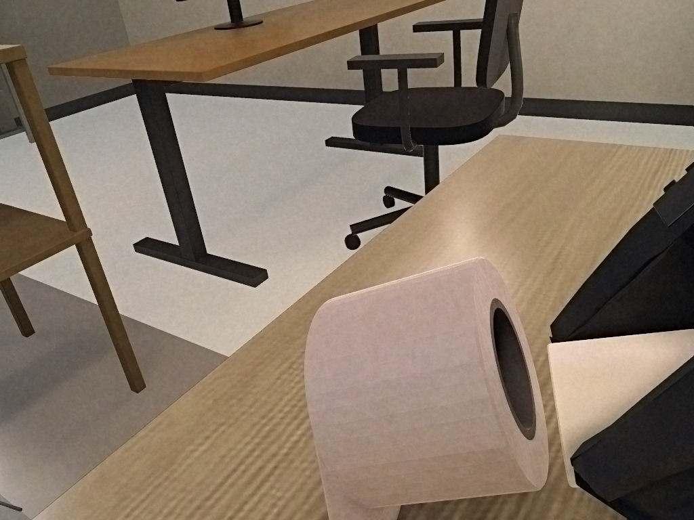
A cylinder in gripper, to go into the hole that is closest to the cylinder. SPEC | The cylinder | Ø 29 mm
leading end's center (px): (557, 413)
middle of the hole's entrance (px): (513, 366)
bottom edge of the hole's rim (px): (529, 429)
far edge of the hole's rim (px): (525, 366)
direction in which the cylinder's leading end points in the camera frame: [-0.93, 0.15, 0.32]
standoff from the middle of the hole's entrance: 10.0 mm
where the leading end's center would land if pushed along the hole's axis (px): (510, 420)

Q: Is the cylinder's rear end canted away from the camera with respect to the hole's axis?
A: yes

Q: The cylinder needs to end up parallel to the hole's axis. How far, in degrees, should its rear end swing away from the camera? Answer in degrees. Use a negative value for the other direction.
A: -7

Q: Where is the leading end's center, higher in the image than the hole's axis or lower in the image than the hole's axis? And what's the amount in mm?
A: 11.7 mm lower

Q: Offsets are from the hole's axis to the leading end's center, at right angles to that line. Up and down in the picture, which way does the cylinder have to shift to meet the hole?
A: Up

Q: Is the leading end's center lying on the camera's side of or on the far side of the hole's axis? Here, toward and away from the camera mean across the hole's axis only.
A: camera's side

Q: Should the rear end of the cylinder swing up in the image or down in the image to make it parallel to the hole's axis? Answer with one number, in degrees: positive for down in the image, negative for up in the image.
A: -6

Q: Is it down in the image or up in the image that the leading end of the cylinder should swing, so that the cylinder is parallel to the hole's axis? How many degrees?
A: 6 deg down
